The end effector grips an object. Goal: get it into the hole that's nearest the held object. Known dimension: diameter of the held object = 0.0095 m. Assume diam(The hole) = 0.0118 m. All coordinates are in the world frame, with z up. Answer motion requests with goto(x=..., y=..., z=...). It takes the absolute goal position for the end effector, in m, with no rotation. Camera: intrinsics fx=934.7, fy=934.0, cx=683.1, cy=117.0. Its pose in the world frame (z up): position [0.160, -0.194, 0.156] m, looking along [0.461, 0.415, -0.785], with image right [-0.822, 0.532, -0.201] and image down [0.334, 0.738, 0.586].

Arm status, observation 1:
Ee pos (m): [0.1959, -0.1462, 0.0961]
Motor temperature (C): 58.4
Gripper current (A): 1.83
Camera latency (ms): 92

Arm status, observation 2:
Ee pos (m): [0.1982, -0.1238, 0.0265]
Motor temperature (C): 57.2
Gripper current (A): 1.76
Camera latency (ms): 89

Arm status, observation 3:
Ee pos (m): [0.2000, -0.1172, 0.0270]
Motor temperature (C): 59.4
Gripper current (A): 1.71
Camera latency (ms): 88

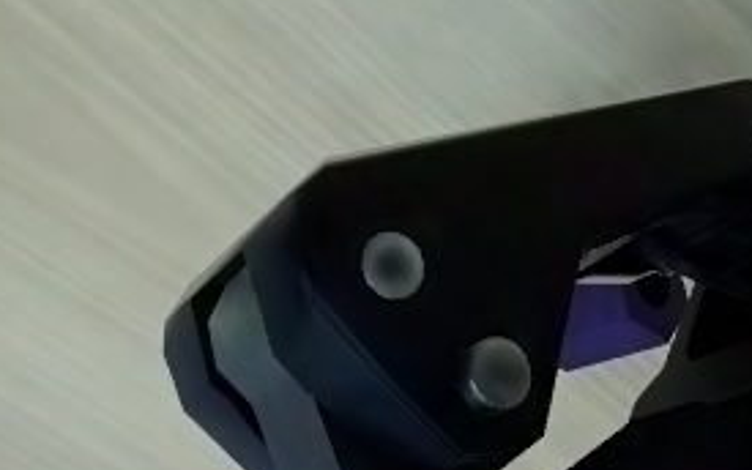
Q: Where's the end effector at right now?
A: [0.2000, -0.1172, 0.0270]
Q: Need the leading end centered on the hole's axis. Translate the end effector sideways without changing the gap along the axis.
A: goto(x=0.2000, y=-0.1148, z=0.0302)
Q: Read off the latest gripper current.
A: 1.71 A
